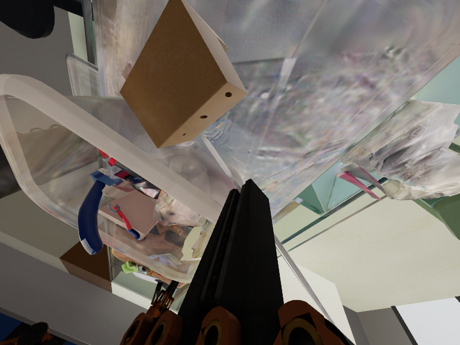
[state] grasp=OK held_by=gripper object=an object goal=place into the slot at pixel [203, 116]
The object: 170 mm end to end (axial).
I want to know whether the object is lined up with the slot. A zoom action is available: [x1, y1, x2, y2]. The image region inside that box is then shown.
[150, 90, 250, 190]
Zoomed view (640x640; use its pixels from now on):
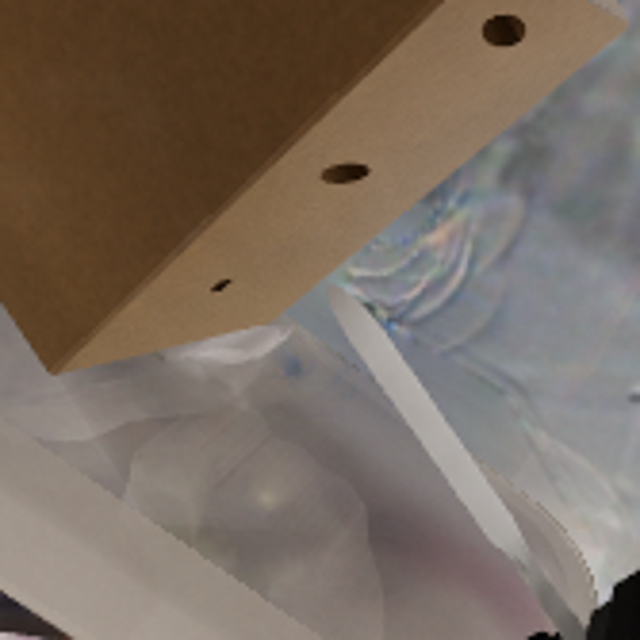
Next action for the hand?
Swing the object's back end 3 deg to the left and 7 deg further from the camera, pivoting on its leading end. Move the object 7.3 mm to the right and 1.9 mm nearer to the camera. Then push it straight in.
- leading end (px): x=333, y=286
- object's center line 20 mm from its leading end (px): x=440, y=441
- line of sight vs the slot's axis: 73 deg
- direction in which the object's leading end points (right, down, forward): [-0.57, -0.82, 0.01]
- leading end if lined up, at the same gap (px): x=390, y=246
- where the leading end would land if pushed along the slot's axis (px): x=289, y=215
